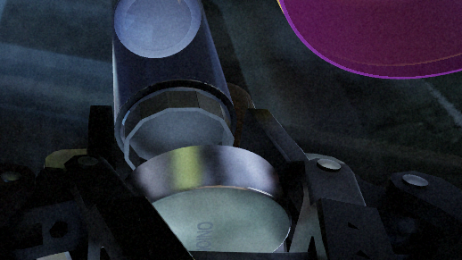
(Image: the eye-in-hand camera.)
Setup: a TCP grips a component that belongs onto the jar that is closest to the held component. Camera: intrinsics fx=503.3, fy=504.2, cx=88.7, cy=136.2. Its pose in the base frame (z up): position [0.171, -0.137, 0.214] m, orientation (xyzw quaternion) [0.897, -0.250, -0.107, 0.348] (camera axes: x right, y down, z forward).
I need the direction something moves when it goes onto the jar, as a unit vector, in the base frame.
[0.00, 0.00, -1.00]

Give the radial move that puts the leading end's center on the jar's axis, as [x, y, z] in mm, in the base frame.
[-7.4, -13.0, 0.0]

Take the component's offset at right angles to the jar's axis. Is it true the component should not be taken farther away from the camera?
No

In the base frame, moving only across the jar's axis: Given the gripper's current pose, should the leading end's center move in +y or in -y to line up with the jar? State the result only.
-y

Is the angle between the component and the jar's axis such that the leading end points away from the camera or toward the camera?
Toward

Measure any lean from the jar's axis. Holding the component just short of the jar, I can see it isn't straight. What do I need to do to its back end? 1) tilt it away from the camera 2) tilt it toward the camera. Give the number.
2
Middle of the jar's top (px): (178, 149)
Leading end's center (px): (196, 197)
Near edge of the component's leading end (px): (188, 145)
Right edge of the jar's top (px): (234, 140)
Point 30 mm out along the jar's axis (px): (189, 219)
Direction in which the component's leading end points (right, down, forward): [0.00, -0.74, 0.68]
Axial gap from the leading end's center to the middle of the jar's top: 34.2 mm
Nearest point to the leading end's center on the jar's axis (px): (191, 230)
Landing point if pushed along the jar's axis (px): (182, 115)
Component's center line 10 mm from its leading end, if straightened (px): (202, 226)
